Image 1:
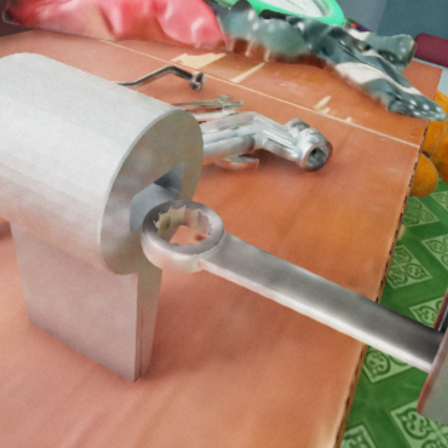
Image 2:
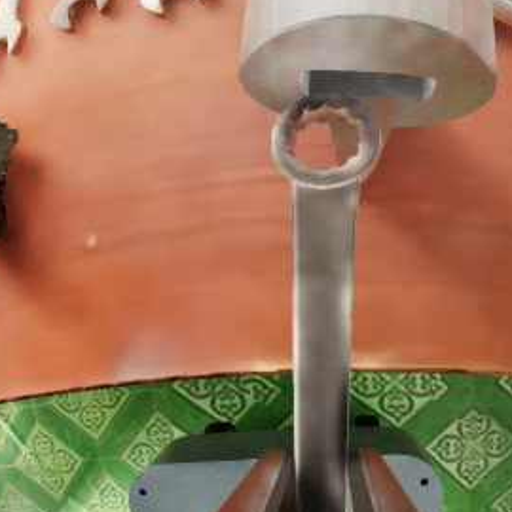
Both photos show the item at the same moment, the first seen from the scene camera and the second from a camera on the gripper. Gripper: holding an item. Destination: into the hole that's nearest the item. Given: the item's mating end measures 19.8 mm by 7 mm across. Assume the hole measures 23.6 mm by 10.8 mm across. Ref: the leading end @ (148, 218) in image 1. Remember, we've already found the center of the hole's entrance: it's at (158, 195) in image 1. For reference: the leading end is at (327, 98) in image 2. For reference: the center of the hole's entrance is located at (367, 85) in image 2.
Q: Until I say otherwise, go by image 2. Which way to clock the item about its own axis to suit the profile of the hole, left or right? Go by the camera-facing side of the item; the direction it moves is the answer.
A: right
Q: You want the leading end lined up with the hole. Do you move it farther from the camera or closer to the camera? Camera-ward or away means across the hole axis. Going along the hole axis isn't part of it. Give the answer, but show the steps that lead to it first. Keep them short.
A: Image 2: leading end at (327, 98), hole at (367, 85)
Image 1: leading end at (148, 218), hole at (158, 195)
Let g be the gap along the axis, d the offset away from image 2's camera, and s the offset to the right in image 2
s ≈ -7.0 mm
In image 2 it looks 2.9 mm out along the axis: 0.87 g + 0.48 d + 0.02 s = 2.9
In image 1 it looks 6.3 mm across the axis (down is positive): 0.78 d - 0.63 s = 6.3
Solving: g = 2.2 mm, d = 2.4 mm
Answer: closer
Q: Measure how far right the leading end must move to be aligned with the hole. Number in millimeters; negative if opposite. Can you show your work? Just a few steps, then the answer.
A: Leading end at (327, 98), hole at (367, 85)
Gap along the axis ≈ 2.1 mm
Pushed straight in, it lands at (328, 89)
Its miss has a component of 39.1 px left
Scale that way ≈ 5.6 px/mm
Offset = 39.1 / 5.6 = 7.0 mm
Answer: 7.0
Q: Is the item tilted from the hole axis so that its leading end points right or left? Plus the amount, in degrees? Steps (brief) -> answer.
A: Leading end at (327, 98)
50 mm back along its center line: (321, 350)
If it were straight, that would be at (319, 350)
The difference has a component of 2.2 px right
At about 5.42 px/mm, that's 2.2 / 5.42 = 0.4 mm
Its back end leans asin(0.4 / 50) = 0° that way
Answer: 0°
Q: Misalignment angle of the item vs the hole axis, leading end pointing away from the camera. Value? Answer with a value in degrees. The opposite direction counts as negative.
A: -1
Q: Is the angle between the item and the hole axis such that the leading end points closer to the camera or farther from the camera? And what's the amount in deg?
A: 1° closer
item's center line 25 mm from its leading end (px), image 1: (238, 260)
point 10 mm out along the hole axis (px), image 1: (192, 210)
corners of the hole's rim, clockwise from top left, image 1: (130, 198), (185, 159), (181, 193), (129, 234)
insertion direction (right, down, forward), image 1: [-0.89, -0.38, 0.26]
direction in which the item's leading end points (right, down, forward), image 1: [-0.89, -0.38, 0.25]
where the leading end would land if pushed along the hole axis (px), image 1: (141, 215)
